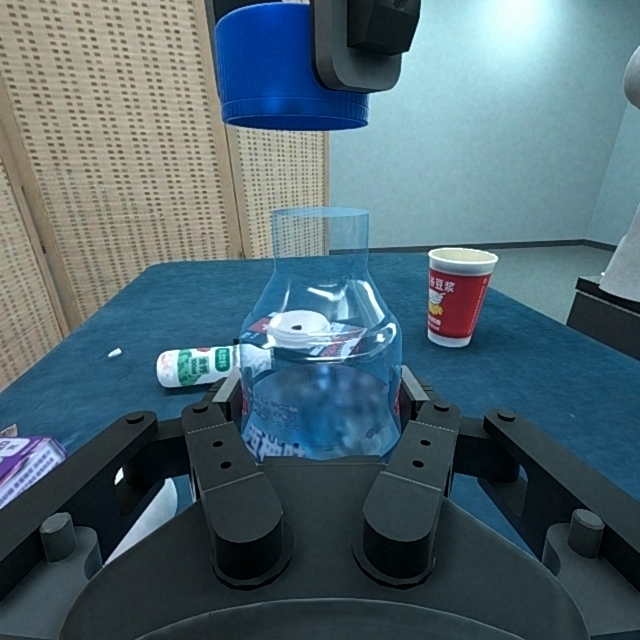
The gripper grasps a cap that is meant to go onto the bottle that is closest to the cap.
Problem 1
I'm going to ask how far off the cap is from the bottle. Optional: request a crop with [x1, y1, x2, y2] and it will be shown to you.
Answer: [130, 0, 410, 280]
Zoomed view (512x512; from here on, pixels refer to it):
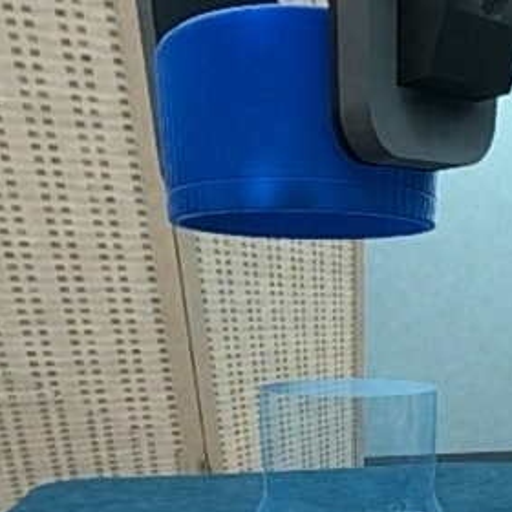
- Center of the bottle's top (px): [348, 385]
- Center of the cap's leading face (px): [304, 227]
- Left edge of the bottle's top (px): [258, 386]
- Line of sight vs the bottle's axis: 84°
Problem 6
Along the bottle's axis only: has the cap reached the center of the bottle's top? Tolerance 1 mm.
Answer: No
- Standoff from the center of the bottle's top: 24.6 mm
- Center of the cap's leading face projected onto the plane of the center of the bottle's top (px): [309, 393]
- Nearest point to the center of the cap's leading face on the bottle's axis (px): [347, 236]
